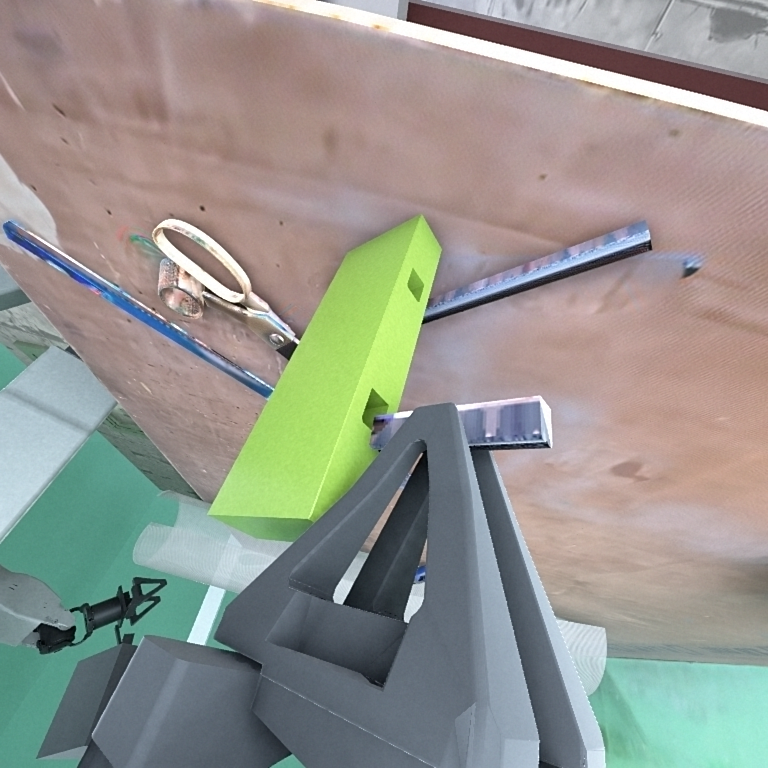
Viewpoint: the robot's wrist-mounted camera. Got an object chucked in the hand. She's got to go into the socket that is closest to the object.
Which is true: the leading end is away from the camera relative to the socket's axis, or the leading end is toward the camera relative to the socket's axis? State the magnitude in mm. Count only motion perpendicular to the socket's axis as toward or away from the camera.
Toward, 0.7 mm

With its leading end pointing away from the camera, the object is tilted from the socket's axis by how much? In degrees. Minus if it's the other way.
1.3

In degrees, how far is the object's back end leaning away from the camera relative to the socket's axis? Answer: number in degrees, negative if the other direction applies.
-1.3

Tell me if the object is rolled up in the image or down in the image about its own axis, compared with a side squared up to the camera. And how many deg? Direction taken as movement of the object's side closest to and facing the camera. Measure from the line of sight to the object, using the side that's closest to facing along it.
Up, 23.6 deg

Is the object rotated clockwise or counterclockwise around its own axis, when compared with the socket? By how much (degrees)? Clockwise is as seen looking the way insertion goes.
Counterclockwise, 11.7 deg

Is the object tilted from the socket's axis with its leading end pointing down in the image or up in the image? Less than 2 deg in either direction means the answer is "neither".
neither

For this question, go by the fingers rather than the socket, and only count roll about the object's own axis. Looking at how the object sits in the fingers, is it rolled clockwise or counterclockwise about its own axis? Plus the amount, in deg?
Counterclockwise, 10.2 deg
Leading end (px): (379, 435)
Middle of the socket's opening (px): (375, 412)
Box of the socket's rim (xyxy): [360, 387, 388, 437]
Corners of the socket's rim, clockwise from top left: (371, 387), (388, 405), (379, 437), (360, 420)
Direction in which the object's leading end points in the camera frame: [-0.78, 0.17, 0.60]

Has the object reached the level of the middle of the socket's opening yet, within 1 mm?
Yes
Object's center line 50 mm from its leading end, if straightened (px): (520, 417)
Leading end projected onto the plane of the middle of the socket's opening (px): (378, 436)
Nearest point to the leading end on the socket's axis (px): (377, 412)
